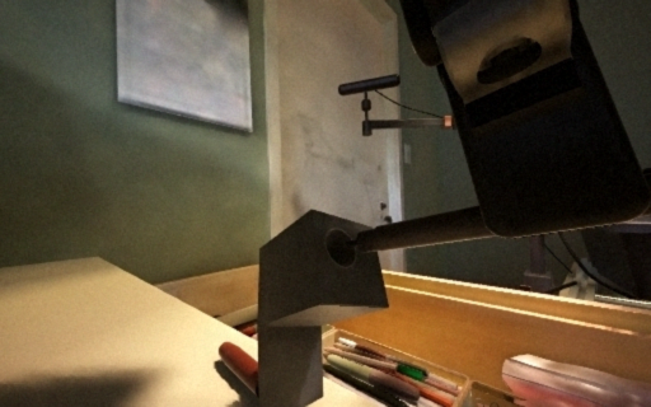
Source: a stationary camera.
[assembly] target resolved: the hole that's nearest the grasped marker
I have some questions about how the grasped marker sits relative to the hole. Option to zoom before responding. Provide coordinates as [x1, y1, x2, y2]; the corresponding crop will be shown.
[290, 160, 420, 290]
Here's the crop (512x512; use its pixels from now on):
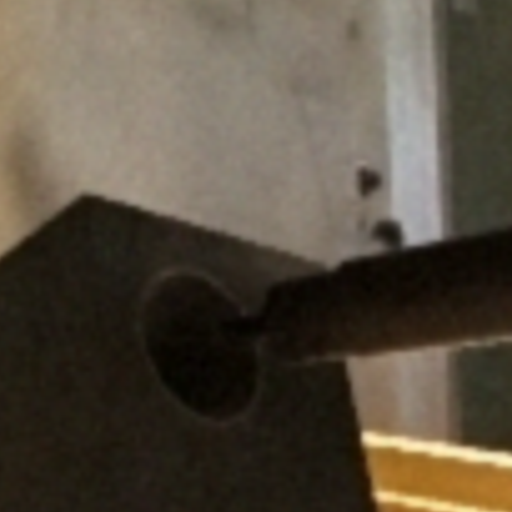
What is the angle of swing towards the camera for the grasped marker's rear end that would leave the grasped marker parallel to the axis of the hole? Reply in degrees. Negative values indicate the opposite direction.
+3
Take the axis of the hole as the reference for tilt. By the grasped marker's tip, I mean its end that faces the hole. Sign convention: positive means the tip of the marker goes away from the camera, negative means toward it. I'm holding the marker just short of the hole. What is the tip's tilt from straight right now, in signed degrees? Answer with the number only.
-3
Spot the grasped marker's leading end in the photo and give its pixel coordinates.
[219, 332]
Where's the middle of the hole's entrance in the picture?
[202, 344]
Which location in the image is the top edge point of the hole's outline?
[166, 275]
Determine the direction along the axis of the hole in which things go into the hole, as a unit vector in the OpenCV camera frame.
[-0.62, 0.46, 0.64]
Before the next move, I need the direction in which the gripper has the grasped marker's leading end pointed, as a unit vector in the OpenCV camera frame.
[-0.75, 0.23, 0.62]
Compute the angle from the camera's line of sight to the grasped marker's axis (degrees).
54
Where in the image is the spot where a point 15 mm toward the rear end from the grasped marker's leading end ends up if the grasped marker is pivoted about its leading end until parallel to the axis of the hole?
[364, 254]
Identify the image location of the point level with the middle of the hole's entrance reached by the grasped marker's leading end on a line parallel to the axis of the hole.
[204, 340]
